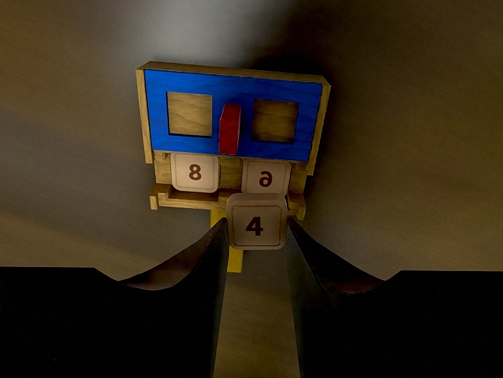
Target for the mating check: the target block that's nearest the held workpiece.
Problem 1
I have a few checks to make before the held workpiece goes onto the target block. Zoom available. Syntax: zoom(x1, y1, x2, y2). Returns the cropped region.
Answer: zoom(190, 140, 320, 270)
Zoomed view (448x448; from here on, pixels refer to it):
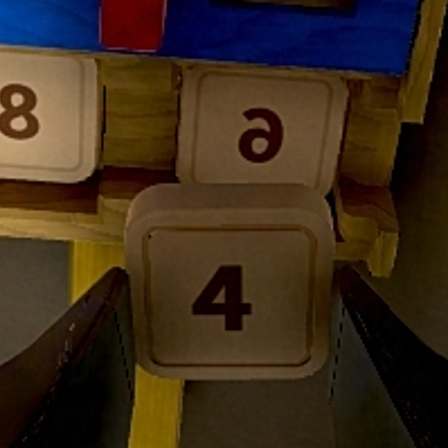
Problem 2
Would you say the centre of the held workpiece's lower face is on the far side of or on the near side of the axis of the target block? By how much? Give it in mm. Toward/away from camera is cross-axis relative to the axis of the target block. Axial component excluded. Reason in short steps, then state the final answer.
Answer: Leading end at [229, 268], target block at [260, 135]
Gap along the axis ≈ 37.5 mm
Pushed straight on, it lands at [230, 136]
Its miss has a component of 0.6 px to the far side
Scale that way ≈ 5.08 px/mm
Offset = 0.6 / 5.08 = 0.1 mm
Answer: 0.1 mm to the far side
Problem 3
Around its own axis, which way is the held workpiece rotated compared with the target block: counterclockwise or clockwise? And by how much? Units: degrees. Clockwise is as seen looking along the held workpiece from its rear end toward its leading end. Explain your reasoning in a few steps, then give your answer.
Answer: Across its leading end, its midline runs from [131, 268] to [328, 268]
Matched to the target block, that would run from [131, 261] to [328, 276]
So it's rolled about 5° counterclockwise
Answer: 5 degrees counterclockwise
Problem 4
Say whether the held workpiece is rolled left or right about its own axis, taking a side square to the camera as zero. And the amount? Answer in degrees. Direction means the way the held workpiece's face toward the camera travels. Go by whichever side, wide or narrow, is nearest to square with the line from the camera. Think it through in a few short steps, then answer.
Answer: Across its leading end, its midline runs from [131, 268] to [328, 268]
Square to the camera, that would run from [131, 267] to [328, 270]
So it's rolled about 1° left
Answer: 1 degree left
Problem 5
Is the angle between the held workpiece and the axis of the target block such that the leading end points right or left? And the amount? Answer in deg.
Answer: 0 degrees
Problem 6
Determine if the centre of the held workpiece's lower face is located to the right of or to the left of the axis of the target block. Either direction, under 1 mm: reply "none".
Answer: Left
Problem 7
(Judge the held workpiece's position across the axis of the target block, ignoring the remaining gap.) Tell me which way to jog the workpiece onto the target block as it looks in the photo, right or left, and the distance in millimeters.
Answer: Right, 5.2 millimeters
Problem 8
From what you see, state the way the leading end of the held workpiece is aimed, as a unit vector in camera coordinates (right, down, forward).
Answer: [0.02, -0.47, 0.89]
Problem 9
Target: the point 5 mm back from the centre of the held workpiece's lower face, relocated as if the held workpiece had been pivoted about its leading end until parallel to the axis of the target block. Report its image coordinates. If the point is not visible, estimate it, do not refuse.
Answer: [229, 290]
